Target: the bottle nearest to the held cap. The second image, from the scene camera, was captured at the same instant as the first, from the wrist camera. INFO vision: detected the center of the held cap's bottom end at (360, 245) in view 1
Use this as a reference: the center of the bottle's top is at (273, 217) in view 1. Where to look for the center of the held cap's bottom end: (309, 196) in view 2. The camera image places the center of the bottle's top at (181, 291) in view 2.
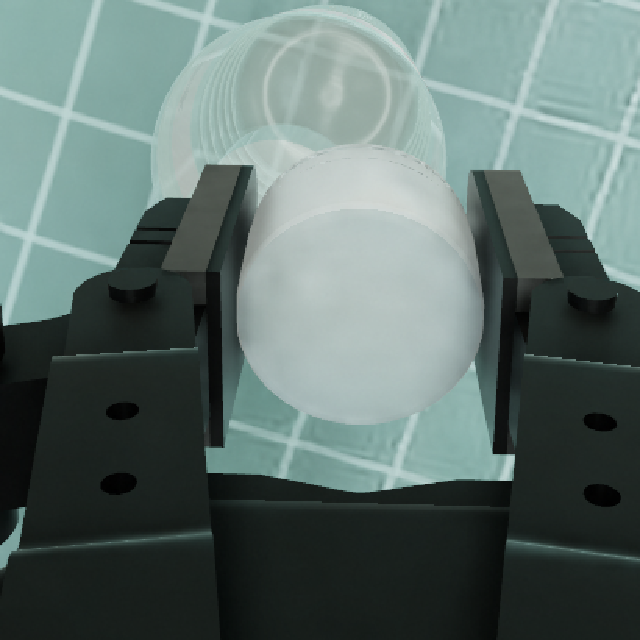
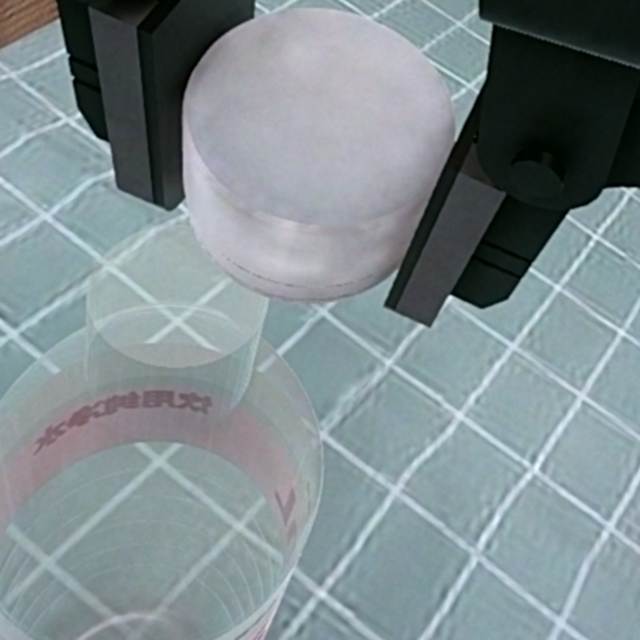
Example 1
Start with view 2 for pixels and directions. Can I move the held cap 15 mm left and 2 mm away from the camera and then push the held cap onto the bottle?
Not yet. Tilt the held cap's back end 3° right and 13° away from the camera, pivoting on its leading end. Then make that move, and push it straight on.
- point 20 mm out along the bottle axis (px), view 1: (261, 245)
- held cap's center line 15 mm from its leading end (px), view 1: (359, 298)
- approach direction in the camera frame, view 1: [0.04, -0.10, 0.99]
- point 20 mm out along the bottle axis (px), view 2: (192, 207)
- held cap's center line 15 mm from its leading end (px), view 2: (320, 135)
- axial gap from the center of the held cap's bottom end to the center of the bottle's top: 29 mm
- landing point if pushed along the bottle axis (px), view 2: (276, 318)
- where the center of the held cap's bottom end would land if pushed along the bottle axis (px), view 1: (362, 206)
